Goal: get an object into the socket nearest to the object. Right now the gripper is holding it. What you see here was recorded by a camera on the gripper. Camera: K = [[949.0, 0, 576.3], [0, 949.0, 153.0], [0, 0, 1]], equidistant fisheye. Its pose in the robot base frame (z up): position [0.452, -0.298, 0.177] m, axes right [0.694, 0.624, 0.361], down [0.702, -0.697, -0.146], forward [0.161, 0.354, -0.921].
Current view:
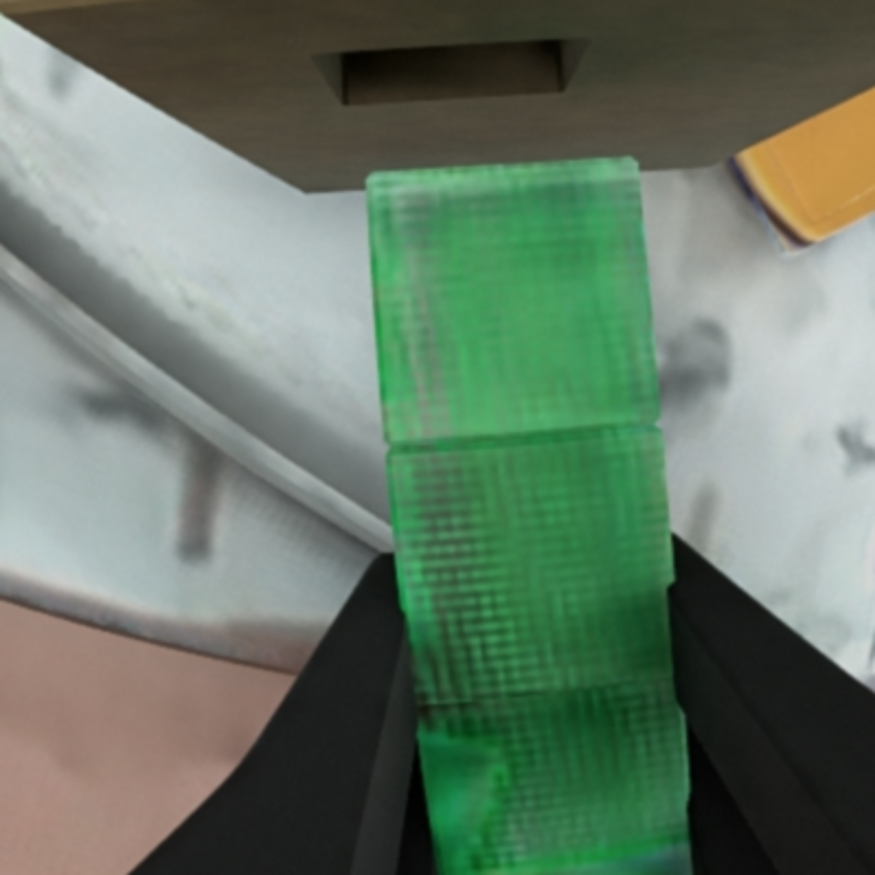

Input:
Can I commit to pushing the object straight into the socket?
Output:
Not yet. Tilt the object's tail end 3° away from the camera, pivoting on its leading end. Move the object 3.1 mm left. Then push it straight in.

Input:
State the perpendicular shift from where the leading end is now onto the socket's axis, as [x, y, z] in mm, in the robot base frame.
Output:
[-2.1, -2.2, -0.7]

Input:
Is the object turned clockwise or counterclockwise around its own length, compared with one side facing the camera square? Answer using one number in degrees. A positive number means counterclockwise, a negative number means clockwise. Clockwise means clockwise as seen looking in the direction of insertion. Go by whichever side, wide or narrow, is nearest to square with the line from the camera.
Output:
-3

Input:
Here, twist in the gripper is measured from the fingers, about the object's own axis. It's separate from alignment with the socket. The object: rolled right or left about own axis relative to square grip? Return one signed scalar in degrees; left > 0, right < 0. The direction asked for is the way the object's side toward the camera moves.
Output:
-1

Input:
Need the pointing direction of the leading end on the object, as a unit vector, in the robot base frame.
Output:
[-0.72, 0.69, -0.05]

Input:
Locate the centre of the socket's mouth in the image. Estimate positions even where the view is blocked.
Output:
x=452, y=75

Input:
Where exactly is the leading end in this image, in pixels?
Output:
x=496, y=184

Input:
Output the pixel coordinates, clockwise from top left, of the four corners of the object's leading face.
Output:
x=364, y=171, x=638, y=154, x=598, y=193, x=384, y=207

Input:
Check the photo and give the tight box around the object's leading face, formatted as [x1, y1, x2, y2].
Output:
[364, 154, 638, 207]

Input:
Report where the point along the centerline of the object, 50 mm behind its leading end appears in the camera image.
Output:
x=548, y=756

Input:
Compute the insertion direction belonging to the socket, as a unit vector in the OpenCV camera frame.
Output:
[-0.08, -0.99, 0.13]

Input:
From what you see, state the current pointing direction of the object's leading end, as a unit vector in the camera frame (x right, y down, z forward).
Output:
[-0.08, -0.98, 0.18]

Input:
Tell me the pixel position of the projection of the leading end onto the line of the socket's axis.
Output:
x=458, y=186

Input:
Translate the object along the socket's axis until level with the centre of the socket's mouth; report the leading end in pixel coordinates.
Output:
x=489, y=73

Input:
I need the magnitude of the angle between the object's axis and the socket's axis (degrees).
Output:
3°
